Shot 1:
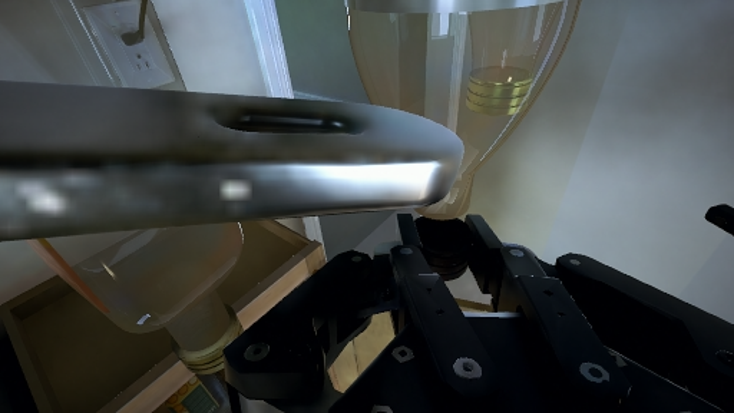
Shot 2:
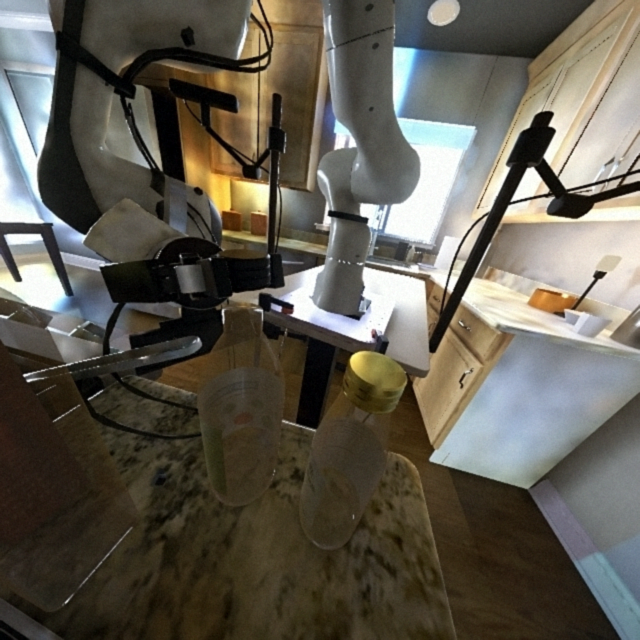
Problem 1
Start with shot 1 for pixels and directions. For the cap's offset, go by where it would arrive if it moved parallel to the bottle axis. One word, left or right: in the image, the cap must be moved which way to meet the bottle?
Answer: left

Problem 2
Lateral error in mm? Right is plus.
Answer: 2.0 mm

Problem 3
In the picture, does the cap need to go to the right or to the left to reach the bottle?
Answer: It needs to go to the left.

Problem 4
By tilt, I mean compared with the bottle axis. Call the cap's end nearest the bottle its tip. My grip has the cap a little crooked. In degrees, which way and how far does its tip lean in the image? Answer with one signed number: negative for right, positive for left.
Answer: -3°

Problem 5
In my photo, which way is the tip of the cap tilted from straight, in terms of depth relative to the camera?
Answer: Away from the camera

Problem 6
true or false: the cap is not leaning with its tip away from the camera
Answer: false
